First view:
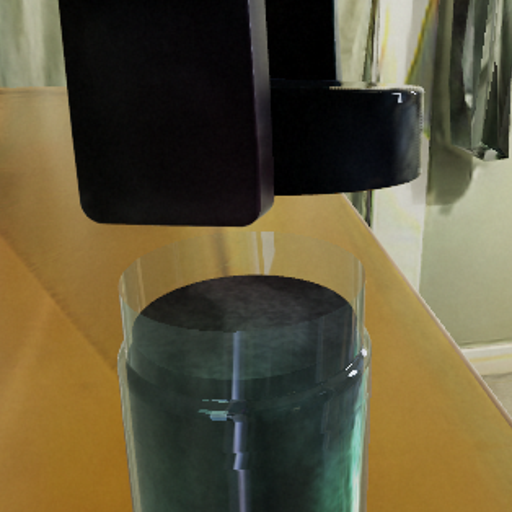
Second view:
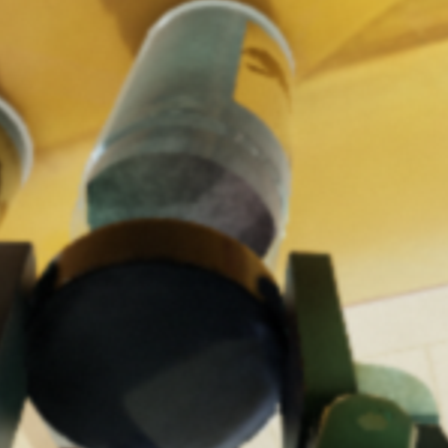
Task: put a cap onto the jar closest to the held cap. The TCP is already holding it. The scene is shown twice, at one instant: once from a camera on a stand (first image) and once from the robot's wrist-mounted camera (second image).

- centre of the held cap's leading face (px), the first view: (275, 169)
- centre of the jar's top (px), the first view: (247, 319)
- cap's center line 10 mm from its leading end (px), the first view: (274, 102)
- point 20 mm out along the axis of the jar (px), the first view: (243, 205)
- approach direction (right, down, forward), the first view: [-0.03, 0.94, 0.35]
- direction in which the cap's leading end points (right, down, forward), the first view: [-0.03, 0.97, 0.23]
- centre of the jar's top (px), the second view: (179, 221)
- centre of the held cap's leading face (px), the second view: (157, 327)
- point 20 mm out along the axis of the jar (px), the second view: (163, 281)
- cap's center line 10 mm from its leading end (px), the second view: (155, 365)
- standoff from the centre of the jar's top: 26.2 mm
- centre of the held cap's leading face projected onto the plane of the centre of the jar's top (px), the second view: (178, 244)
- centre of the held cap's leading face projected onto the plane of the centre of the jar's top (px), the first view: (278, 322)
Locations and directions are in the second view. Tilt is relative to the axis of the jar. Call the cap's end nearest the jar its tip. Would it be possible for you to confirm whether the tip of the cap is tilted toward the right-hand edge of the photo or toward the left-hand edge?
It is tilted toward the left-hand edge.
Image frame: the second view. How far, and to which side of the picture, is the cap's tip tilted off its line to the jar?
6.6° to the left
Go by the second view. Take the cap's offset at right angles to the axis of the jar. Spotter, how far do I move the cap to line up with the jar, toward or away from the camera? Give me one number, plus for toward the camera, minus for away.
+5.2 mm
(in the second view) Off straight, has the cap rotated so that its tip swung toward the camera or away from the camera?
Away from the camera
